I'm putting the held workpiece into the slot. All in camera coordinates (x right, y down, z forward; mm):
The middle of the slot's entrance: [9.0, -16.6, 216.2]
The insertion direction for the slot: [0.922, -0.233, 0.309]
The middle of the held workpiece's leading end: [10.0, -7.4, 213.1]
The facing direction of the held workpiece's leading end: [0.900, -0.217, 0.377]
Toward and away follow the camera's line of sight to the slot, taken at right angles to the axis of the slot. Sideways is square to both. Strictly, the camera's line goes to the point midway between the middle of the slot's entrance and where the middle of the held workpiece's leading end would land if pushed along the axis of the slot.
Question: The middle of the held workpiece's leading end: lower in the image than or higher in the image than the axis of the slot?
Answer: lower

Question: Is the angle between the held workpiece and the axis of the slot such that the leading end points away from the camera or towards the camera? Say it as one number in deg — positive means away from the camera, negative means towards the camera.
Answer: 4

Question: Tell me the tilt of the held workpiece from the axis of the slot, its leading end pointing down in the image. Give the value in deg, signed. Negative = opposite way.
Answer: 1

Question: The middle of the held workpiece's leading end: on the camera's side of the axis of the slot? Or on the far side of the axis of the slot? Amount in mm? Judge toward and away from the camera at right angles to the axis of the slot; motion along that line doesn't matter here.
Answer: 3.0 mm to the camera's side
